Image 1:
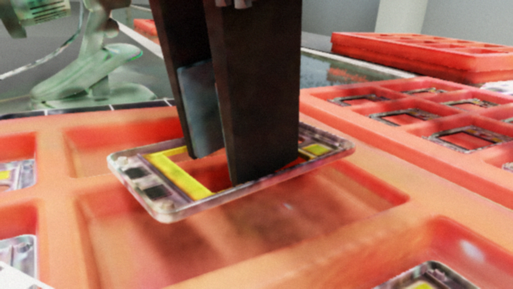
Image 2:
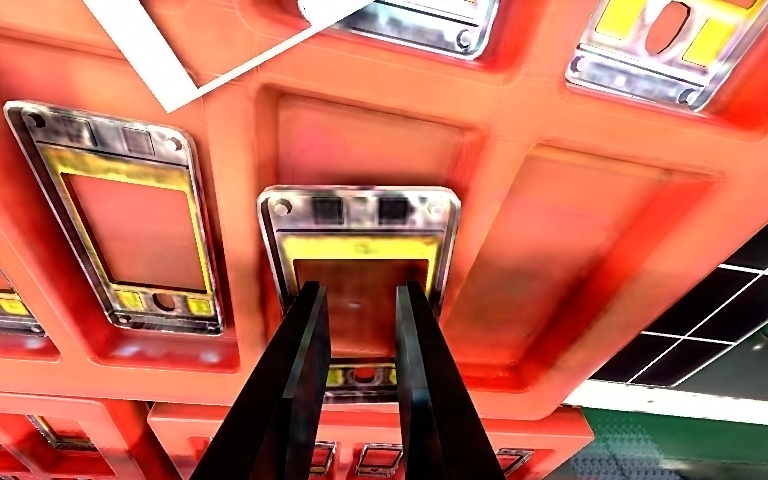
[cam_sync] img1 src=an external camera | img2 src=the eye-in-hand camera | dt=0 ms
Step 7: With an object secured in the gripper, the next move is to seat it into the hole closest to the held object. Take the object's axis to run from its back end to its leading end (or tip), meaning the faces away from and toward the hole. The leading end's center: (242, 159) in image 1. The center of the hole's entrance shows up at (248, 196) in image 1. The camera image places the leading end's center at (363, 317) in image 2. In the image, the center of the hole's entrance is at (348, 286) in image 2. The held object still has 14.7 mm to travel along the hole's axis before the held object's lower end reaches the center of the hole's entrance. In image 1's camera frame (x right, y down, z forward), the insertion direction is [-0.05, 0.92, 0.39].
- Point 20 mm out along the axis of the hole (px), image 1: (250, 153)
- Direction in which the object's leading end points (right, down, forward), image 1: [-0.06, 0.92, 0.39]
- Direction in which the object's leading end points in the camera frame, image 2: [-0.03, -0.55, 0.84]
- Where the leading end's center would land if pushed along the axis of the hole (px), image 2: (364, 287)
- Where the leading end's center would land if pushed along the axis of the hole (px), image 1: (240, 190)
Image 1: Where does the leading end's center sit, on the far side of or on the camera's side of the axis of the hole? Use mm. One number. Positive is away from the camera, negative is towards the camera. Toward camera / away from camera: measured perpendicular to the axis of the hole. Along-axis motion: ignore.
5.1
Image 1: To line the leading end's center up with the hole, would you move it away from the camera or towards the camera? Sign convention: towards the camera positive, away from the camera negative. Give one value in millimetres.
5.1
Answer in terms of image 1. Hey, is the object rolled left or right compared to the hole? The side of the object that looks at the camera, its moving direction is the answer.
Right
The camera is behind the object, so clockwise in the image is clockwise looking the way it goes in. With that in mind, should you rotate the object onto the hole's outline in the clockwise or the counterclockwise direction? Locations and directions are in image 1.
Rotate it in the clockwise direction.
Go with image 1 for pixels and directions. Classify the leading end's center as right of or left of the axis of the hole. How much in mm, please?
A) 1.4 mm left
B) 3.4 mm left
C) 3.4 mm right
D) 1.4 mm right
B
